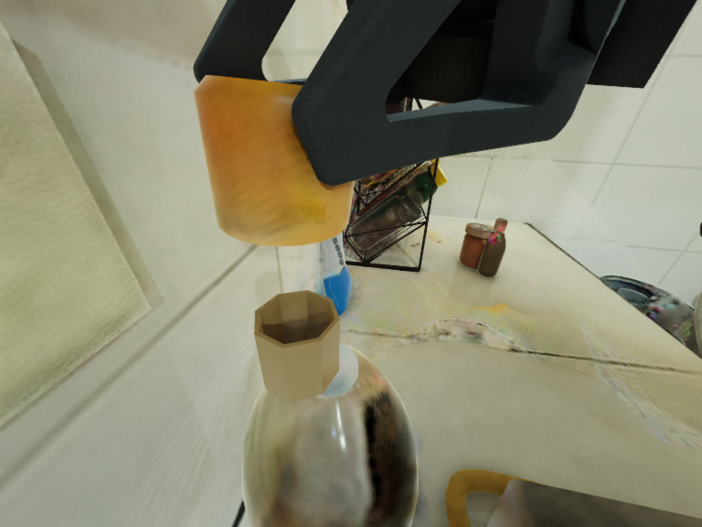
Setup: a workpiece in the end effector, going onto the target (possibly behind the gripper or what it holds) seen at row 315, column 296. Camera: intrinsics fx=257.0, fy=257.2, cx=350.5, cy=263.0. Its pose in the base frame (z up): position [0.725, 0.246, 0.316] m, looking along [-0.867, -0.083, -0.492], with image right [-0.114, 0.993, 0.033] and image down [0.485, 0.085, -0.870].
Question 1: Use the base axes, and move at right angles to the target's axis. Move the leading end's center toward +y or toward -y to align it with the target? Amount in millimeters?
0.3 mm +y

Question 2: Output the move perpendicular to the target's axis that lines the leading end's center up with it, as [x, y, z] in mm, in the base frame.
[-0.1, 0.3, 0.0]

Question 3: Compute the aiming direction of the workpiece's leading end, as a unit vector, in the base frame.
[-0.05, -0.07, -1.00]

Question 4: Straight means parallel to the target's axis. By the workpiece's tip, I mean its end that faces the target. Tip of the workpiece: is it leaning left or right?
Left.

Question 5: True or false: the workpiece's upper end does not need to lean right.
true

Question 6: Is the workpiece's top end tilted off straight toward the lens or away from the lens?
Toward the lens, 4 degrees.

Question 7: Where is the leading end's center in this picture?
[286, 215]

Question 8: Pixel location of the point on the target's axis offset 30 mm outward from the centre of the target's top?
[289, 230]

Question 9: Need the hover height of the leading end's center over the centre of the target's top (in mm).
34.4

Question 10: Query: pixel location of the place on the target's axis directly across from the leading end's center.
[287, 214]

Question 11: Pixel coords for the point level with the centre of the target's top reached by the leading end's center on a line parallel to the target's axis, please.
[295, 315]

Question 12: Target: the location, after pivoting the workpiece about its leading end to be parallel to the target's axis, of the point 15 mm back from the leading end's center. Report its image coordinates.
[280, 153]
